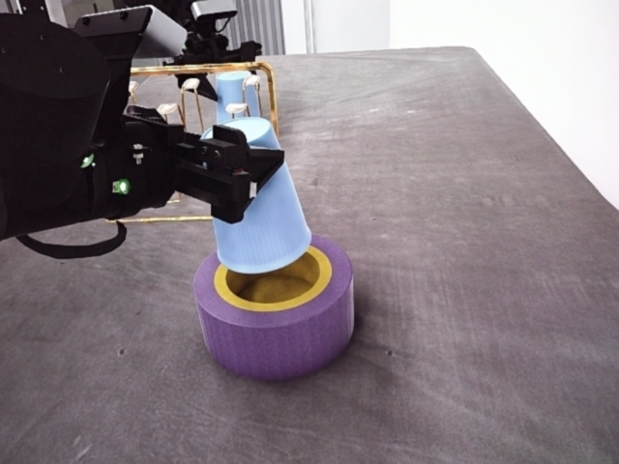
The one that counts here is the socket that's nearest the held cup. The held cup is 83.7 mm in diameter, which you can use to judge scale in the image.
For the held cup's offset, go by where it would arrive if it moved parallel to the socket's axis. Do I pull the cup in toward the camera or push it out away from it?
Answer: Pull it in toward the camera, 9.5 mm.
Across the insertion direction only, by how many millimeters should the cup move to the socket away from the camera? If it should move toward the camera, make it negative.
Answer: -9.5 mm
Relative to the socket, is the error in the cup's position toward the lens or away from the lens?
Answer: Away from the lens
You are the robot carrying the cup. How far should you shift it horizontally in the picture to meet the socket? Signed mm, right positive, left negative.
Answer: +4.3 mm
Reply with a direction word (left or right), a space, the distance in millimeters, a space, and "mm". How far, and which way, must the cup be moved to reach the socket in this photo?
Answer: right 4.3 mm
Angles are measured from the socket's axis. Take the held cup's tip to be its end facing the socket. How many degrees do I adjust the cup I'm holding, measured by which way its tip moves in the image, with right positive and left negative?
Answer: -6°
